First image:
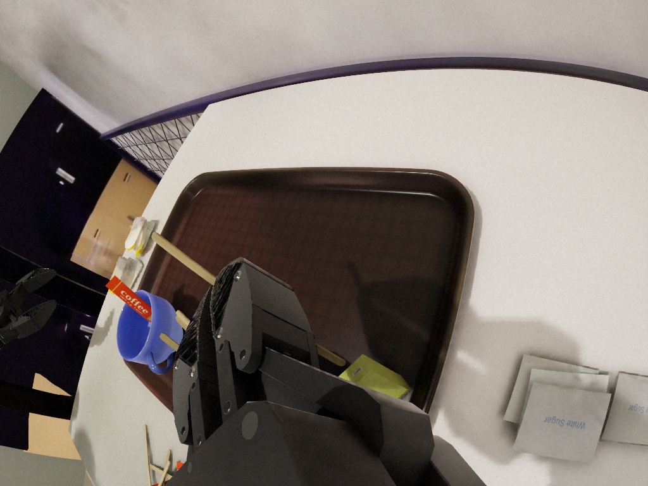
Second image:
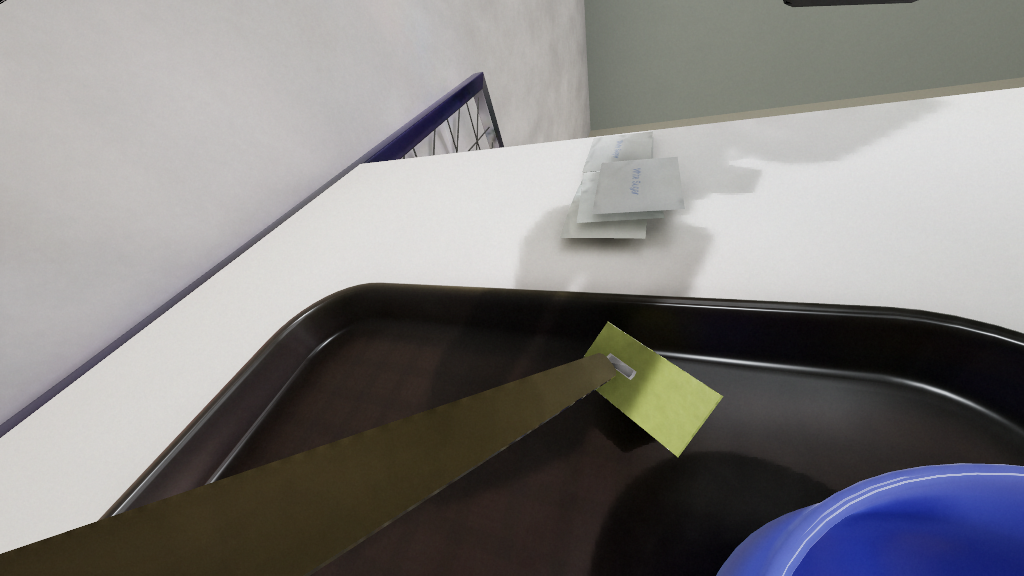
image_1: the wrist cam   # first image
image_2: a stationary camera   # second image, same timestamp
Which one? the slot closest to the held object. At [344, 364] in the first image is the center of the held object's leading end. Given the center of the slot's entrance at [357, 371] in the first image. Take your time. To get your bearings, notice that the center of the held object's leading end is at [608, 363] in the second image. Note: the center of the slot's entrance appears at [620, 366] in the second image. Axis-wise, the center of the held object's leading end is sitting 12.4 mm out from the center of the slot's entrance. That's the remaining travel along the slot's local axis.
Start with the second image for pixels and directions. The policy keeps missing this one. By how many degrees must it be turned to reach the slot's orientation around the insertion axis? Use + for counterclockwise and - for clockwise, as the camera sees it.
19°
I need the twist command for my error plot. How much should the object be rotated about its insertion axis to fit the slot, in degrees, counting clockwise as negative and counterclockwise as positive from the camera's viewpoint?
19°
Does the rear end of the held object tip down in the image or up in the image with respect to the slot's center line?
Down
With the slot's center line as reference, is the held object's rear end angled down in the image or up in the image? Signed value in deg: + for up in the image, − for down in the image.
-10
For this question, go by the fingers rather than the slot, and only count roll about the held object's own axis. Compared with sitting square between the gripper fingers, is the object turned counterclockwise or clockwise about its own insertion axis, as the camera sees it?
Clockwise
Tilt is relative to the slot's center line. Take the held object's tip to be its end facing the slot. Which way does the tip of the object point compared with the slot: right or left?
Right
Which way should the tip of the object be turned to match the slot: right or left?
Left
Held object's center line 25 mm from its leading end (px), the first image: [313, 346]
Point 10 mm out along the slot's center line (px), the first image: [346, 366]
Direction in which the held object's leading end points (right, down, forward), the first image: [0.78, 0.59, 0.21]
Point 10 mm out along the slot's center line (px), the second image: [611, 364]
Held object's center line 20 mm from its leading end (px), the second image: [575, 379]
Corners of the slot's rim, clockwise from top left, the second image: [611, 354], [634, 371], [629, 378], [606, 361]
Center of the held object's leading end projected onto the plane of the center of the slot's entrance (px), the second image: [619, 366]
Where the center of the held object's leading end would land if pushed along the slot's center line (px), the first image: [357, 371]
